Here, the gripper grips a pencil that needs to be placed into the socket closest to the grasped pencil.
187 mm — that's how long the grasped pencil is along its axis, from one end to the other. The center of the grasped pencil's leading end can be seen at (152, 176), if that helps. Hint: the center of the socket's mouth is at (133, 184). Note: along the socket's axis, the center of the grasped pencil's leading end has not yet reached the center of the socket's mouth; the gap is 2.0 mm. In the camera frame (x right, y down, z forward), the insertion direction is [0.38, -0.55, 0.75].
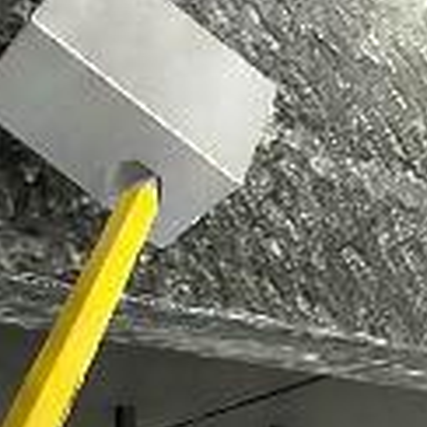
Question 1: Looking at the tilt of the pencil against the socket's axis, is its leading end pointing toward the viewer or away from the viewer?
Away
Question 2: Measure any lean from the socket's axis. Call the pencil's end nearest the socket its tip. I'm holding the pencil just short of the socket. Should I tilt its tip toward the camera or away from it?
Toward the camera.
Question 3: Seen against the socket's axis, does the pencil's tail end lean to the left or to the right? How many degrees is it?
0 deg
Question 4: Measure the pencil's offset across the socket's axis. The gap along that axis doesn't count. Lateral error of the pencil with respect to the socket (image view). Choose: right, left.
Right
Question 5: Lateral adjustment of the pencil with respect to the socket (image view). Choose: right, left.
Left
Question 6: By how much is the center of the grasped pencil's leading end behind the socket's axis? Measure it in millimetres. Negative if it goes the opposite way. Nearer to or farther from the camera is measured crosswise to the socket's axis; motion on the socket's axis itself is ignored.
-6.4
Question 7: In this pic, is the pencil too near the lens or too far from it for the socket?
Too near
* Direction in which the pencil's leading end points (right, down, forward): [0.32, -0.41, 0.85]
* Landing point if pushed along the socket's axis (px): (155, 170)
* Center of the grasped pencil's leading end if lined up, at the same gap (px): (130, 190)
